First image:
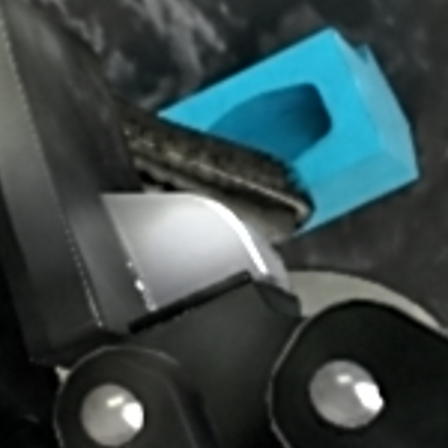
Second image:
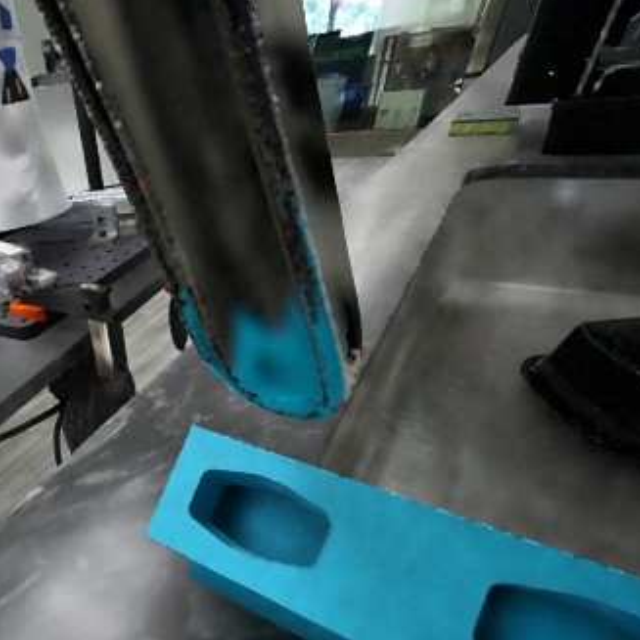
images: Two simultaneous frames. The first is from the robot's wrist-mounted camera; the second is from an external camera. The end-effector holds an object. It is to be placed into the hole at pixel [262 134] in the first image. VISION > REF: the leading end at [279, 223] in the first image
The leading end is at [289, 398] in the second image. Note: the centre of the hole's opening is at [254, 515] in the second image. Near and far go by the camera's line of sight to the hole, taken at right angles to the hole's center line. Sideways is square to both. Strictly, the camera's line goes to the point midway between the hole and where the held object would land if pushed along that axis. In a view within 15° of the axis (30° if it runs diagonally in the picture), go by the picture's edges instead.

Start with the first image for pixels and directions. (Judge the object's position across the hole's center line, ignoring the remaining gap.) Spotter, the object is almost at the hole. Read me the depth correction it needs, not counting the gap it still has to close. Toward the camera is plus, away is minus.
-16 mm
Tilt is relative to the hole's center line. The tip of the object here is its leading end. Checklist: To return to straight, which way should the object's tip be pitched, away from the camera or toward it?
The tip should be pitched 3° away from the camera.
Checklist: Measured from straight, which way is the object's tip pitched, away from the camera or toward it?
The tip is pitched 3° toward the camera.
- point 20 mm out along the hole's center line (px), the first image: [225, 110]
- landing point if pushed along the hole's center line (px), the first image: [300, 232]
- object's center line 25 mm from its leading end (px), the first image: [224, 195]
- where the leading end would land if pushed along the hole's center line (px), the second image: [296, 420]
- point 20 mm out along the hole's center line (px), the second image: [231, 499]
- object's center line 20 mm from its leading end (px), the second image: [273, 349]
